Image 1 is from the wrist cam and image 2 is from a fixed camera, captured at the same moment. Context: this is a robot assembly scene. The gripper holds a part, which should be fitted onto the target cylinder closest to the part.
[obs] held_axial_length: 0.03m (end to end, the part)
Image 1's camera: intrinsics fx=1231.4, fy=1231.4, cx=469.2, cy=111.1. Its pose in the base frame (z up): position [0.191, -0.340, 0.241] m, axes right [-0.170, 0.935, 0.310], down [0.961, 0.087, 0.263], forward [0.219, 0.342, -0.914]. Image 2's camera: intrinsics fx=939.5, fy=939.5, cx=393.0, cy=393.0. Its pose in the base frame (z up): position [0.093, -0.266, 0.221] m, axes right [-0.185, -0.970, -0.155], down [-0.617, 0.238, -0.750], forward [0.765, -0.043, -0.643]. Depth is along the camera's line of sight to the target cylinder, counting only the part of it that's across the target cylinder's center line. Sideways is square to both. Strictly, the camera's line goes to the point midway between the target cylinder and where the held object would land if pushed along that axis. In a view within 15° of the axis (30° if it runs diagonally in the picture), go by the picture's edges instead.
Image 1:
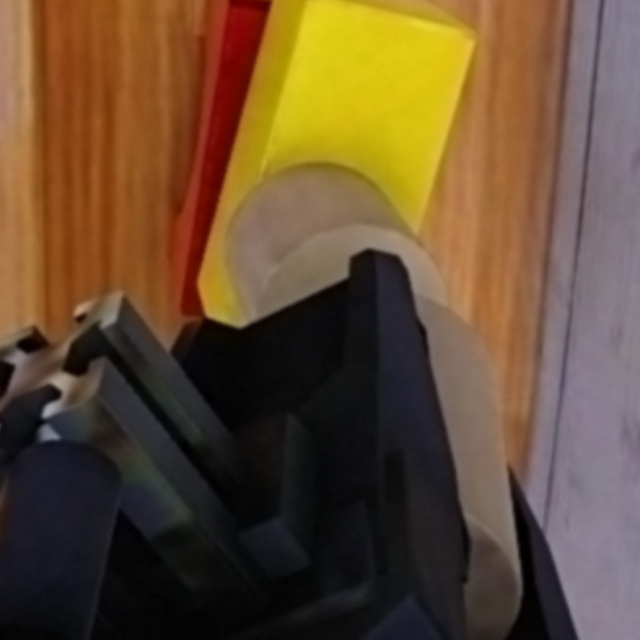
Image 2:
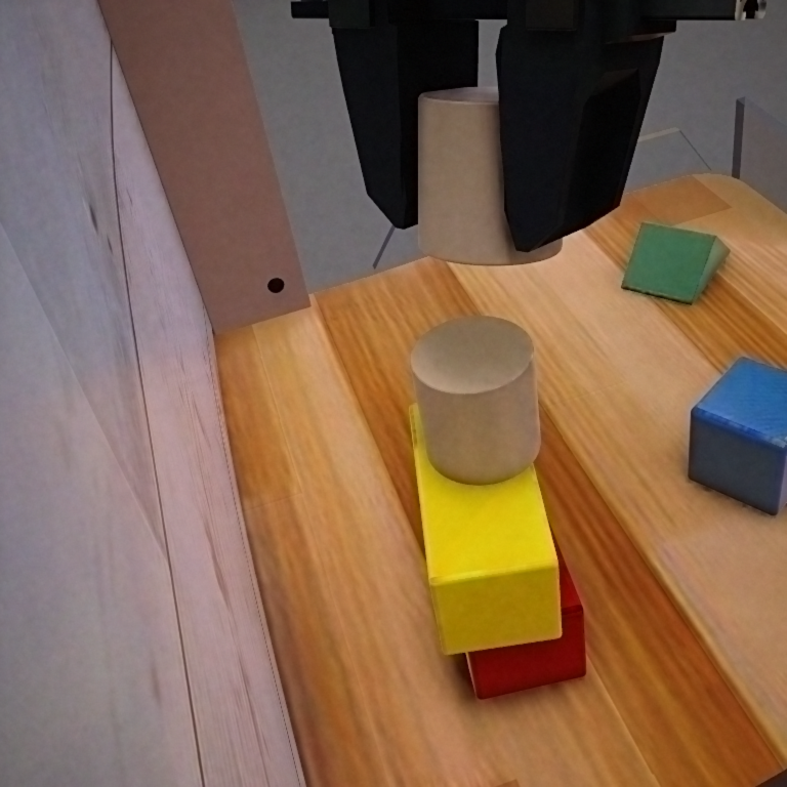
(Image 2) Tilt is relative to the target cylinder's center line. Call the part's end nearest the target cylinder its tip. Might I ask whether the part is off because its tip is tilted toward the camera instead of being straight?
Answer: Yes
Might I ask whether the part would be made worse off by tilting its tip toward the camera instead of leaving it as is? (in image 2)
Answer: Yes
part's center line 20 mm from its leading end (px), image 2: (492, 147)
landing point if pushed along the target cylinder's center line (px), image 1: (318, 286)
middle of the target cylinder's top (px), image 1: (353, 321)
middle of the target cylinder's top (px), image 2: (470, 351)
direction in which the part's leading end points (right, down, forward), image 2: [0.01, 0.92, 0.40]
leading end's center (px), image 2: (489, 247)
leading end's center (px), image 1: (368, 386)
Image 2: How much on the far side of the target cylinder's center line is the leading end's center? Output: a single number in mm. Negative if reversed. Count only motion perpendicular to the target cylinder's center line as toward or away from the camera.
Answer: -4
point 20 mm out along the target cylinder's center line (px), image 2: (461, 279)
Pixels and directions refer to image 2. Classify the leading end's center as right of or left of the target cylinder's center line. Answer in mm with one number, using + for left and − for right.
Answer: -7
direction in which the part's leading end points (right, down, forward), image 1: [-0.07, -0.49, 0.87]
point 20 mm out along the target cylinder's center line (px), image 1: (389, 389)
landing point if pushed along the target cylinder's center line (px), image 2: (501, 359)
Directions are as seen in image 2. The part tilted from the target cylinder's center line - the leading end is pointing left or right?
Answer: left
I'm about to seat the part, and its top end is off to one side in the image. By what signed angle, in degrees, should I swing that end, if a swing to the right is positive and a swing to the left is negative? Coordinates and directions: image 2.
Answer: -8°
